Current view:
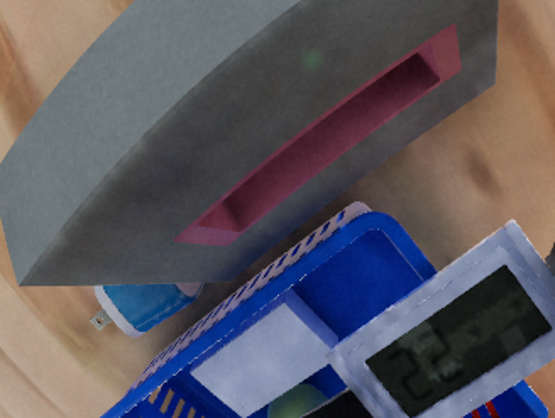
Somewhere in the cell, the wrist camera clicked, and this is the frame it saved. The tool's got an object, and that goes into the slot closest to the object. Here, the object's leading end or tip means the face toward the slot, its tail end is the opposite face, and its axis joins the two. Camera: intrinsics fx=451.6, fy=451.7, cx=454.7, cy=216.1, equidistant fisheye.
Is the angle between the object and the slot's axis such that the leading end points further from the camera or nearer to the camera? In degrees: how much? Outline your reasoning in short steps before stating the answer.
Leading end at [417, 288]
30 mm back along its center line: [488, 380]
If it were straight, that would be at [487, 384]
The difference has a component of 2.3 px further from the camera
At about 0.83 px/mm, that's 2.3 / 0.83 = 2.8 mm
Its tail end leans asin(2.8 / 30) = 5° that way, so its leading end points nearer to the camera
Answer: Nearer, 5°

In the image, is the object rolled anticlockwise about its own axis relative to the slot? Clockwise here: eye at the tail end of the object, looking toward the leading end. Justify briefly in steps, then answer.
Across its leading end, its midline runs from [333, 347] to [513, 219]
Matched to the slot, that would run from [329, 351] to [512, 218]
So it's rolled about 7° anticlockwise
Answer: Yes

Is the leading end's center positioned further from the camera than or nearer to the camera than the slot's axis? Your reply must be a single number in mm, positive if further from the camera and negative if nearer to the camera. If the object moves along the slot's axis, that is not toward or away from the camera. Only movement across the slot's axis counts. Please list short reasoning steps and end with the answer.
Leading end at [417, 288], slot at [320, 146]
Gap along the axis ≈ 37.2 mm
Pushed straight in, it lands at [337, 170]
Its miss has a component of 29.6 px further from the camera
Scale that way ≈ 1.54 px/mm
Offset = 29.6 / 1.54 = 19.2 mm
Answer: 19.2

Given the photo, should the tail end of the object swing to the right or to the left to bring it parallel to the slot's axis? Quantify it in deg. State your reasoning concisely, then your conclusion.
Leading end at [417, 288]
30 mm back along its center line: [488, 380]
If it were straight, that would be at [487, 384]
The difference has a component of 2.8 px to the right
At about 3.94 px/mm, that's 2.8 / 3.94 = 0.7 mm
Its tail end leans asin(0.7 / 30) = 1° that way, so its leading end points to the left
Answer: Left, 1°
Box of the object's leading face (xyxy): [323, 217, 513, 356]
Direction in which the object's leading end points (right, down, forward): [-0.59, -0.81, 0.03]
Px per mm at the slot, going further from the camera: 1.8
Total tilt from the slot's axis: 6°
